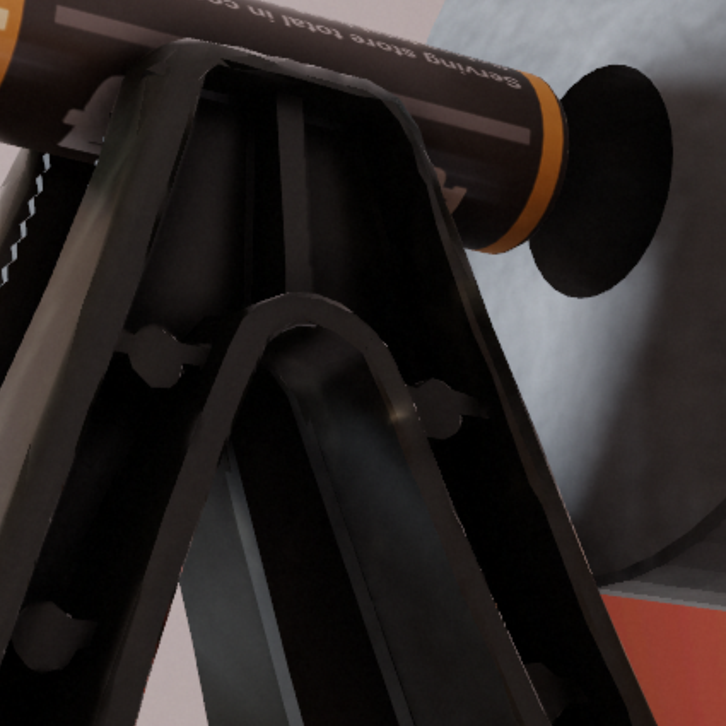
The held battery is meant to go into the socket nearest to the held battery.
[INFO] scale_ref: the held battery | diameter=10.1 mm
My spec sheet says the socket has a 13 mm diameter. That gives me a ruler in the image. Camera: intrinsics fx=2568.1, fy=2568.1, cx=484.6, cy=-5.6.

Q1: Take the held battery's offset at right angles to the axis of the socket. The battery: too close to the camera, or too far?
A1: Too far
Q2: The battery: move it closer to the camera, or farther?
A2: Closer
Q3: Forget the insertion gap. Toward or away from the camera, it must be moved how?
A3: Toward the camera
